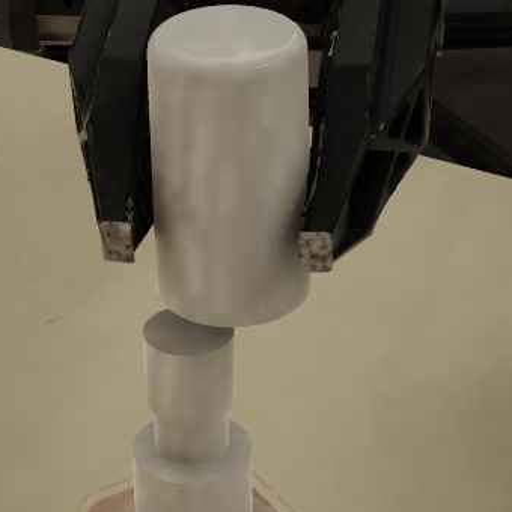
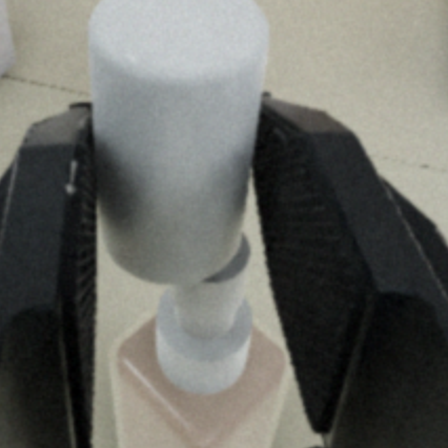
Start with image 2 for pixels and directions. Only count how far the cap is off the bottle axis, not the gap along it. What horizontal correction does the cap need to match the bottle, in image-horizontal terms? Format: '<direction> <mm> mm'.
right 7.1 mm

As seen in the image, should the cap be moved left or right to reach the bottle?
Right

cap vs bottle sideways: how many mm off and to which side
7.1 mm, left

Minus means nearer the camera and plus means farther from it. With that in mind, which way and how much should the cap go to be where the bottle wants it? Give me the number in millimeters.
+1.8 mm

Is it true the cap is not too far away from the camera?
Yes
